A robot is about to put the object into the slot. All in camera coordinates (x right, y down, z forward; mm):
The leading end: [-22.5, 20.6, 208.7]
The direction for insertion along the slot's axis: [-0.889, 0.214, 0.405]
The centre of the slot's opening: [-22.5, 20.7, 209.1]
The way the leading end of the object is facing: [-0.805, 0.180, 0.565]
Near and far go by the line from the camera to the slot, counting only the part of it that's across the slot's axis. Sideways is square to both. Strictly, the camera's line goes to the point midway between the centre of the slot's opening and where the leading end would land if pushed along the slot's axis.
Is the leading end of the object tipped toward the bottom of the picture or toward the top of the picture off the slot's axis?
Up

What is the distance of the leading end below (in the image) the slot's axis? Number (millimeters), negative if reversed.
-0.1

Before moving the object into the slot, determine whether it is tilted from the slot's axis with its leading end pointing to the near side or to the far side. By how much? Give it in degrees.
Far side, 10.4°
